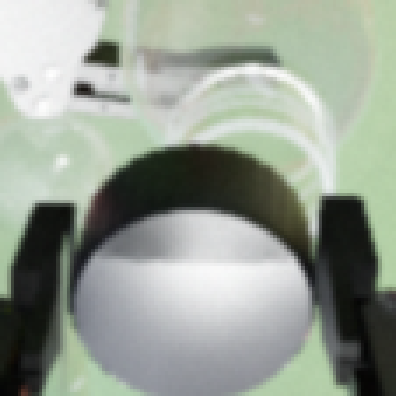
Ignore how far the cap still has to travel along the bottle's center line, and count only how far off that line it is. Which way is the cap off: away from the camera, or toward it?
toward

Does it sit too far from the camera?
No.

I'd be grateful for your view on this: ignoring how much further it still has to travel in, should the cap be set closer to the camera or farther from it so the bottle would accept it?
farther

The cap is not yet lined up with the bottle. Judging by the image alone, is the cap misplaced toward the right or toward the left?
Toward the left
